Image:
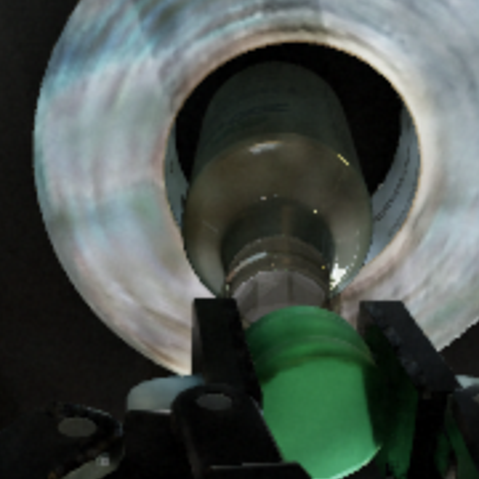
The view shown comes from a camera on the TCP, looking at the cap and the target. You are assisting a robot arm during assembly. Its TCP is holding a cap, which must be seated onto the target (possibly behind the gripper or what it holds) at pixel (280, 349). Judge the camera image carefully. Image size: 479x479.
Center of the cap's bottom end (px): [296, 370]
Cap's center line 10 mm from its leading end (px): [306, 397]
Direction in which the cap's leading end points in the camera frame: [-0.04, -0.46, 0.89]
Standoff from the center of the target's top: 14.8 mm
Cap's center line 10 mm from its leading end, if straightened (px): [297, 399]
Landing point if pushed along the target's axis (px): [293, 333]
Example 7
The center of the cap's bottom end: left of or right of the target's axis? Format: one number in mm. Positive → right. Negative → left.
2.7
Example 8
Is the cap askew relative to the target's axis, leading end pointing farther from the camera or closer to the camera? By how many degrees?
1.3° farther
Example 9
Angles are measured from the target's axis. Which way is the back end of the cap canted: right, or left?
It's canted right.
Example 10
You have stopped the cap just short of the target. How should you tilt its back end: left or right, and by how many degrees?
Left, 8.1°
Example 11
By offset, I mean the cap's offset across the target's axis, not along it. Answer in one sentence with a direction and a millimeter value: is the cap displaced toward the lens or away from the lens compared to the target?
It is displaced 3.3 mm toward the lens.
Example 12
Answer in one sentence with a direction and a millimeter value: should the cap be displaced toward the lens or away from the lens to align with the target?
It should be displaced 3.3 mm away from the lens.
